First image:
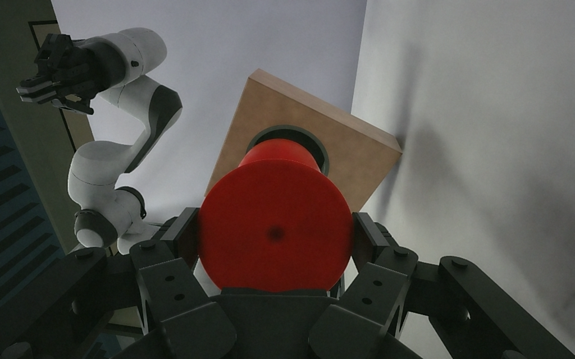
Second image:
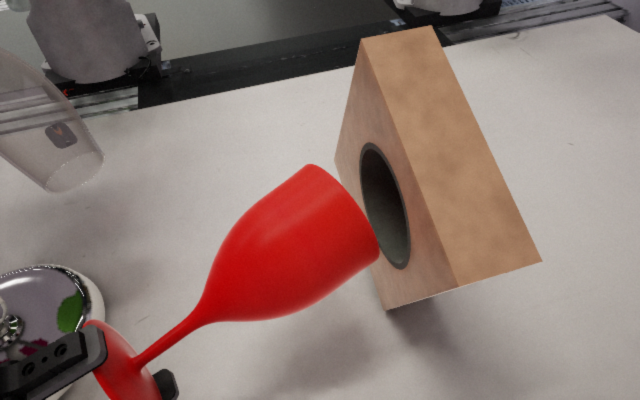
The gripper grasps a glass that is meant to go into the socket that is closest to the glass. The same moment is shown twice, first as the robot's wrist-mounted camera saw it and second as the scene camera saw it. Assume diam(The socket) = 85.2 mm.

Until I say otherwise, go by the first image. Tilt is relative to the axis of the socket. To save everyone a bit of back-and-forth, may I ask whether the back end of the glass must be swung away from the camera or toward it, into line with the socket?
Away

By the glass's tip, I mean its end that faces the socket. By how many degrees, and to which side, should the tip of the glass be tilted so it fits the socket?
2° to the right

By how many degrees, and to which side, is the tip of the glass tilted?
2° to the left

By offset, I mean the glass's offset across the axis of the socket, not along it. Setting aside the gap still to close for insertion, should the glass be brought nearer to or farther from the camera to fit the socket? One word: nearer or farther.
nearer

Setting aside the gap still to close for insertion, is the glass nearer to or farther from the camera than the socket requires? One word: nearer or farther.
farther

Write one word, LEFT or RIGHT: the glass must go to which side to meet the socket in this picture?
RIGHT

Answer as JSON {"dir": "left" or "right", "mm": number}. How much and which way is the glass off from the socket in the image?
{"dir": "left", "mm": 3}

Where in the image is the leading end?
(278, 179)

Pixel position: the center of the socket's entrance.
(286, 165)

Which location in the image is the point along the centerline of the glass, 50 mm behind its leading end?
(278, 189)

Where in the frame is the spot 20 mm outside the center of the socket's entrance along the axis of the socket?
(284, 173)

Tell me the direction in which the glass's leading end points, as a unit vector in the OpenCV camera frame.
[-0.02, -0.16, 0.99]

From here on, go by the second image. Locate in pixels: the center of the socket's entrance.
(381, 206)

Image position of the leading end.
(339, 213)

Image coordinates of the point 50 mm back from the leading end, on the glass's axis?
(282, 255)

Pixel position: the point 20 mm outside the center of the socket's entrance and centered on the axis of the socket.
(355, 213)

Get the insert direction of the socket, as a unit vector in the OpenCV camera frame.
[0.96, -0.24, 0.15]

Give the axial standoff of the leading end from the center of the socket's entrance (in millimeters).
32 mm

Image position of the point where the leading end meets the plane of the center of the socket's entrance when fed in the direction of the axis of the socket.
(381, 202)

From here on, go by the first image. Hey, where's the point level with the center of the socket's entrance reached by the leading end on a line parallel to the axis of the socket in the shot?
(283, 165)
